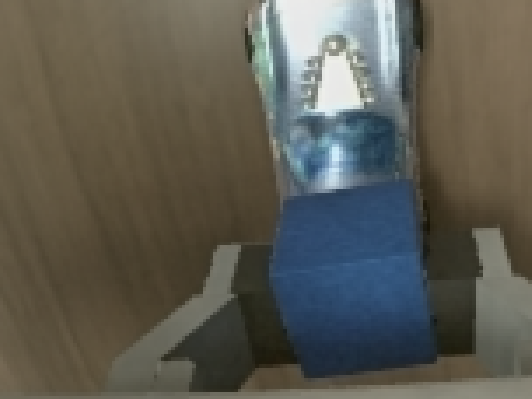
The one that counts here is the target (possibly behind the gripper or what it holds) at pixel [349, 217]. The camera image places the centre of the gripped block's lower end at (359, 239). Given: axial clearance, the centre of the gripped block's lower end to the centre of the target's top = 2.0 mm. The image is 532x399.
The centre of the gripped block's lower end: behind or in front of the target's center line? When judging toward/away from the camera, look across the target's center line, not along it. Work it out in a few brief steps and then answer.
Leading end at (359, 239), target at (349, 217)
Gap along the axis ≈ 2.0 mm
Pushed straight on, it lands at (359, 234)
Its miss has a component of 17.0 px away from the viewer
Scale that way ≈ 4.18 px/mm
Offset = 17.0 / 4.18 = 4.1 mm
Answer: behind
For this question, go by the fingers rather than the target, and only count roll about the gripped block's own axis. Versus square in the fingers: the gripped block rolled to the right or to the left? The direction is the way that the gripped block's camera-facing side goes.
left
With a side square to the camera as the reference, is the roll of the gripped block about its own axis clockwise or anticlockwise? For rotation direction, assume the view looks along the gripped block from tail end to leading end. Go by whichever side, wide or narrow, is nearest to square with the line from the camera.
anticlockwise
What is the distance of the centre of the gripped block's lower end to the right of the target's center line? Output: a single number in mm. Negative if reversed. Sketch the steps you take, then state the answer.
Leading end at (359, 239), target at (349, 217)
Gap along the axis ≈ 2.0 mm
Pushed straight on, it lands at (359, 234)
Its miss has a component of 10.4 px to the right
Scale that way ≈ 5.02 px/mm
Offset = 10.4 / 5.02 = 2.1 mm
Answer: 2.1
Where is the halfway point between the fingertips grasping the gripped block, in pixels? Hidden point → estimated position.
(361, 261)
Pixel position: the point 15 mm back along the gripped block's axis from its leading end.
(358, 287)
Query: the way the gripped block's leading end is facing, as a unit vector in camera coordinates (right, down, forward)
[0.00, -0.59, 0.81]
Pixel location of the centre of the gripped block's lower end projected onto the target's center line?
(348, 222)
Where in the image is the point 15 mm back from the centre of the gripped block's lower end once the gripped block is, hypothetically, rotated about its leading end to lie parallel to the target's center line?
(359, 286)
